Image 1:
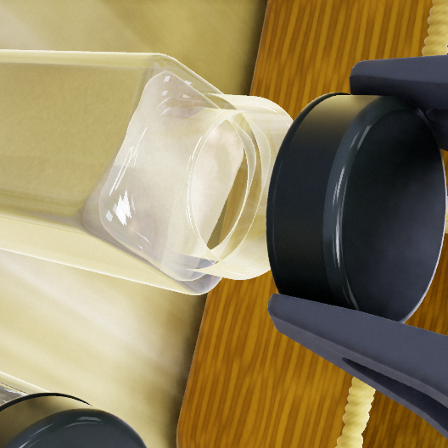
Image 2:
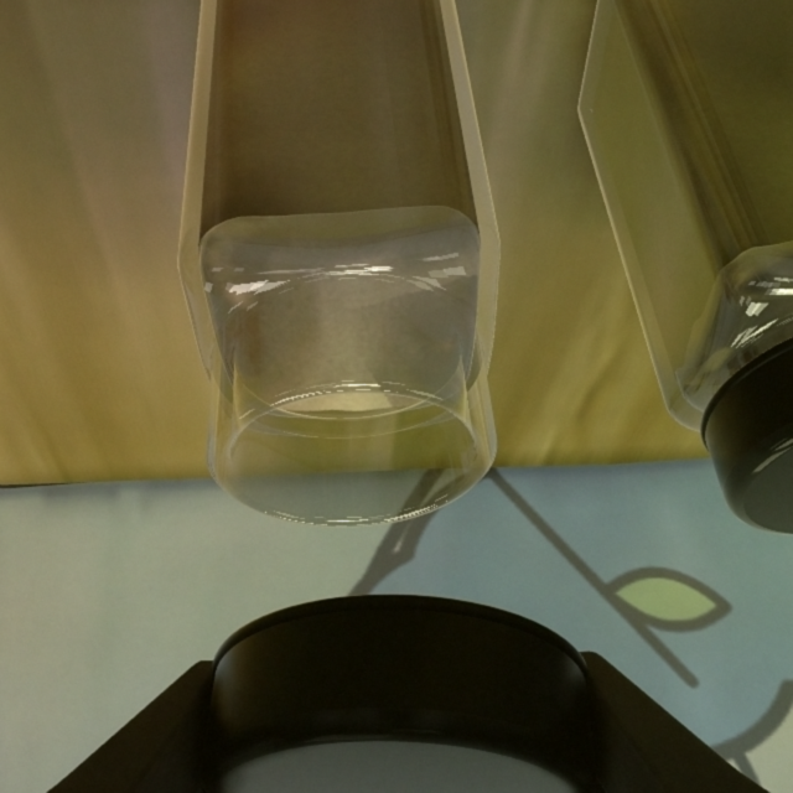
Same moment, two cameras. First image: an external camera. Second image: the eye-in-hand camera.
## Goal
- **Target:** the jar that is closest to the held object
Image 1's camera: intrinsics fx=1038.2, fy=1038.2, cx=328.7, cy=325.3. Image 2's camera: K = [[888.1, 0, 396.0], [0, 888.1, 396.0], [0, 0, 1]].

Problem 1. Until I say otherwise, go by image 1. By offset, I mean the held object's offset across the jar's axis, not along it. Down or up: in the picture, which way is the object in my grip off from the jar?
down
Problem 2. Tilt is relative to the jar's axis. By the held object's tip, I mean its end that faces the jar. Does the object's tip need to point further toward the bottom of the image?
No
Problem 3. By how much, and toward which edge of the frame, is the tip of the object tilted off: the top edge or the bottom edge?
3° toward the bottom edge
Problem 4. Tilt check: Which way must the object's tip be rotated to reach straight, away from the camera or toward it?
The tip must be rotated 8° away from the camera.
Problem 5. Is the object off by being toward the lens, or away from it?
Toward the lens, 5 mm.
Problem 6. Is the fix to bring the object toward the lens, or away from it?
Away from the lens, 5 mm.
